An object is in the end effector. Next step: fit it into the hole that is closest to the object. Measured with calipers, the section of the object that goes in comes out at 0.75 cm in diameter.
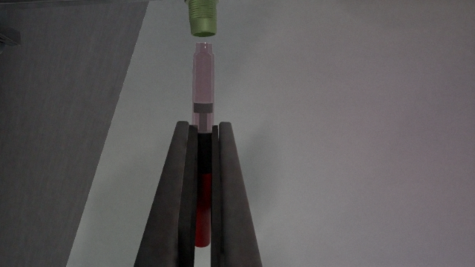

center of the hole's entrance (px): [204, 34]
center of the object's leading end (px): [204, 42]
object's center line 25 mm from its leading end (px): [203, 118]
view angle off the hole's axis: 77.8 degrees
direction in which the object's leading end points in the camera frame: [0.03, -0.98, -0.17]
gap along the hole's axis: 2 mm
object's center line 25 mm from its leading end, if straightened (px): [208, 118]
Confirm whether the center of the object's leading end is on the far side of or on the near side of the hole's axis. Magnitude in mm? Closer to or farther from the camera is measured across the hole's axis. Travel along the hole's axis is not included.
3 mm to the far side
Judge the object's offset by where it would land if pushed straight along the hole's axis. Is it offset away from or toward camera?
Away
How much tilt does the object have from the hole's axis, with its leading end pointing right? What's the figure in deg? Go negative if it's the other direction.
4.2
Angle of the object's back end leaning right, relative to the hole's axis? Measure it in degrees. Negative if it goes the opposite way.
-4.2
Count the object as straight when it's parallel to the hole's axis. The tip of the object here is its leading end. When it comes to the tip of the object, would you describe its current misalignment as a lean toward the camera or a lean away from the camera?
Toward
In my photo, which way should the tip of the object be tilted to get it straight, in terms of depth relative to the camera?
Away from the camera
